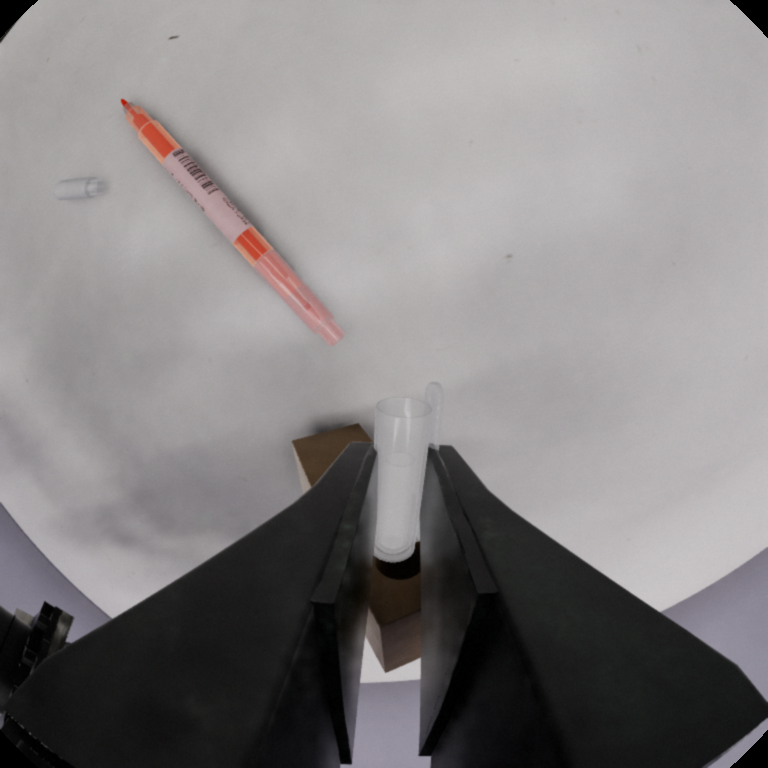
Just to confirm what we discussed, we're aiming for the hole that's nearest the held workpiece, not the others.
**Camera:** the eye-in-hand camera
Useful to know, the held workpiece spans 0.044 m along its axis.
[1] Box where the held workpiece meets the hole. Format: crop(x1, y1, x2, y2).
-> crop(230, 340, 560, 670)
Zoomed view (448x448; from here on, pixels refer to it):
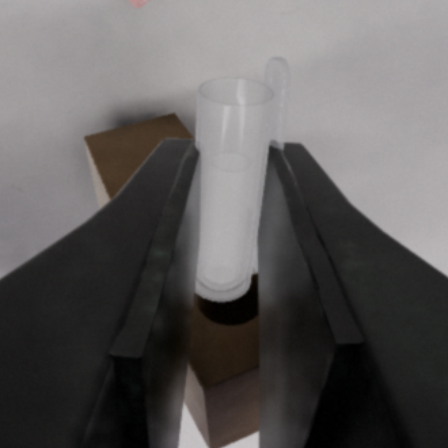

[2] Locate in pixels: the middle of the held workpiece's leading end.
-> [228, 278]

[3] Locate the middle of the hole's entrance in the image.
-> [239, 292]

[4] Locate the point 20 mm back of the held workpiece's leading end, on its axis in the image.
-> [236, 194]

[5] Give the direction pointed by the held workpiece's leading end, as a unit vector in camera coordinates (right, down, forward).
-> [-0.05, 0.95, 0.31]

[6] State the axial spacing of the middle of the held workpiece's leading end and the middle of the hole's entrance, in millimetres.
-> 7.6 mm

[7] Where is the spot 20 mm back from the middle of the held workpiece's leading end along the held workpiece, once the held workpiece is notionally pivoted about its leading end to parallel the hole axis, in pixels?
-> [226, 205]

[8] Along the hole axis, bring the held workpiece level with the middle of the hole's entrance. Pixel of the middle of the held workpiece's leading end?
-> [228, 300]

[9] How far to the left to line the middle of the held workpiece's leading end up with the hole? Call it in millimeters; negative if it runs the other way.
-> -2.2

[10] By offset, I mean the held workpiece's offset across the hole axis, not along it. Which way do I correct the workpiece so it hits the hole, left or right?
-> right

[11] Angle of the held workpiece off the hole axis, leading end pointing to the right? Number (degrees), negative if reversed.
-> -5

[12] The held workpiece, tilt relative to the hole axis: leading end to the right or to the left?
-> Left

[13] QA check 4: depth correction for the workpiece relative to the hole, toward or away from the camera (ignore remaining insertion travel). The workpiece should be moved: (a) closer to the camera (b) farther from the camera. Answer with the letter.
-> b

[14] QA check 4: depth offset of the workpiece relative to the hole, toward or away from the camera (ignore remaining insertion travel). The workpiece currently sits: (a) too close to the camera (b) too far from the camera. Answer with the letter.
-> a

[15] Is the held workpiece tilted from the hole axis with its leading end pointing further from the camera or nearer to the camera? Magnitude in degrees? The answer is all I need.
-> Nearer, 8°
